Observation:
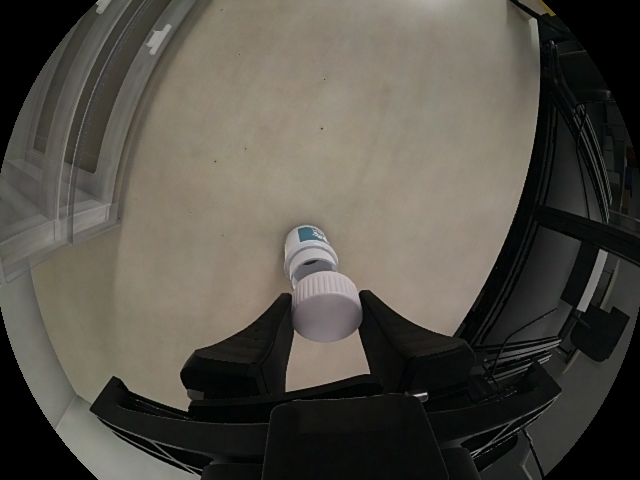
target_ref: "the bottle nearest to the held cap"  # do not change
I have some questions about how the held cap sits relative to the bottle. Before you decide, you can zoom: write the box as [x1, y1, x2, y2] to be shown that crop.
[290, 240, 390, 340]
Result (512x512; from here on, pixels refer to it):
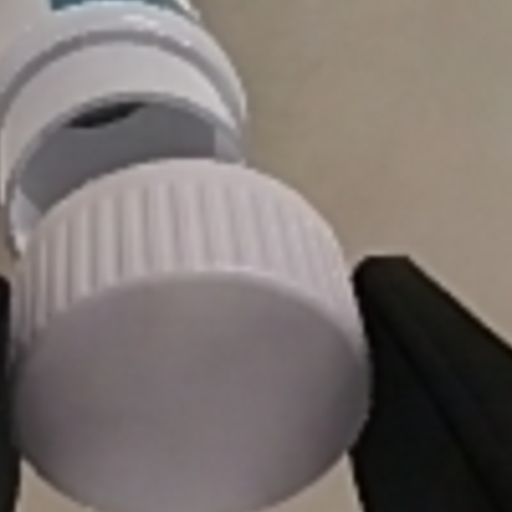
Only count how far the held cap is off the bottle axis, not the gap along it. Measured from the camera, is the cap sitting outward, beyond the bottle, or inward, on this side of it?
Outward
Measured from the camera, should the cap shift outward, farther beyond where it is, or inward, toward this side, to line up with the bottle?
Inward
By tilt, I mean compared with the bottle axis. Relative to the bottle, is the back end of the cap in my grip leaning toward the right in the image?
No
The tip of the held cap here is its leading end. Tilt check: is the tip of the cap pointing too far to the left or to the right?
right
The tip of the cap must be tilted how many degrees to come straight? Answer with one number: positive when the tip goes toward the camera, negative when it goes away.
-5.3°
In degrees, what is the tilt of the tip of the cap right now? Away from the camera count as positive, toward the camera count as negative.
-5.3°
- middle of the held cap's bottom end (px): (179,297)
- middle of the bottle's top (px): (132,212)
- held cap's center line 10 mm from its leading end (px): (185,359)
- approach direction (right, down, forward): [-0.15, -0.29, 0.94]
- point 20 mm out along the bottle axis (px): (158,302)
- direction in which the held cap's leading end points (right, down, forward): [-0.05, -0.41, 0.91]
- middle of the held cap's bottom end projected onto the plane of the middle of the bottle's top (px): (157,230)
